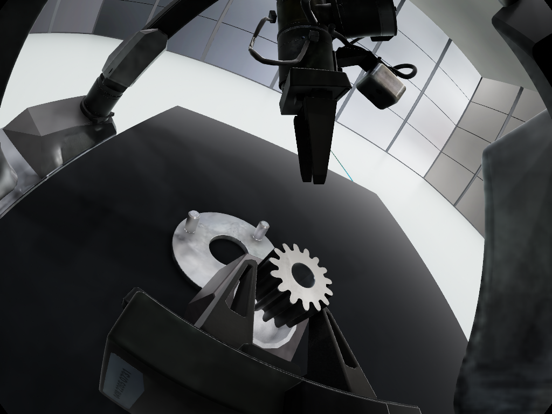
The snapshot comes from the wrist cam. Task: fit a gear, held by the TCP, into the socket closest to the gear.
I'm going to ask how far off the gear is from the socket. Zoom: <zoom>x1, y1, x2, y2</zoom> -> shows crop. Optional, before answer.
<zoom>200, 220, 350, 370</zoom>
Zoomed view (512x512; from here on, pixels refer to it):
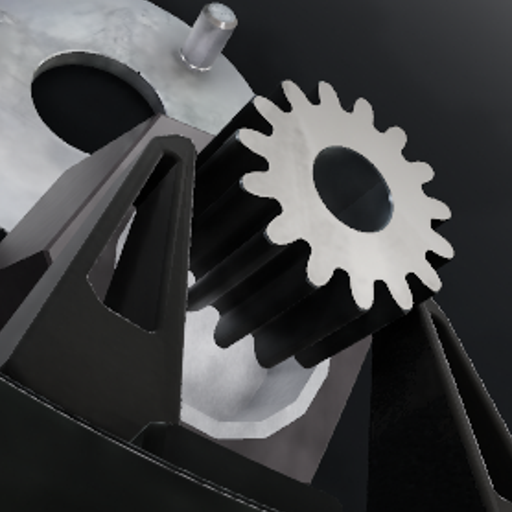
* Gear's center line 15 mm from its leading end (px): [315, 219]

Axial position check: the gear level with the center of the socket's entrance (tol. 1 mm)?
No

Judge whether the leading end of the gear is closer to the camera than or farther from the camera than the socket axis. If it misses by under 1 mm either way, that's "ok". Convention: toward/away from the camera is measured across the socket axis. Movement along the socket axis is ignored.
Closer

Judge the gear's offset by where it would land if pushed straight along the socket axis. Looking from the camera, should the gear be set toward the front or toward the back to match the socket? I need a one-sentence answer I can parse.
It should be set toward the back.

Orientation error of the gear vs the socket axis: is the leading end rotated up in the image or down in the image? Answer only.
Down

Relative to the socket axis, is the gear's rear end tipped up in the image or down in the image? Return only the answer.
Up
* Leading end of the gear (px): [264, 258]
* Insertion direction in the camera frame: [-0.65, 0.49, 0.58]
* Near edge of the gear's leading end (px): [168, 288]
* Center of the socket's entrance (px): [234, 302]
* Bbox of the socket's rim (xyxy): [127, 188, 322, 421]
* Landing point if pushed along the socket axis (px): [214, 276]

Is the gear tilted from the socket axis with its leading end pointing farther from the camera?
Yes

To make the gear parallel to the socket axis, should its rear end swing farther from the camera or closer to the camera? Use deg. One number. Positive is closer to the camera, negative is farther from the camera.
-3
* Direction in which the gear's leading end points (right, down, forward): [-0.53, 0.66, 0.53]
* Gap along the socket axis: 14.2 mm
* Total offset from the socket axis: 6.4 mm
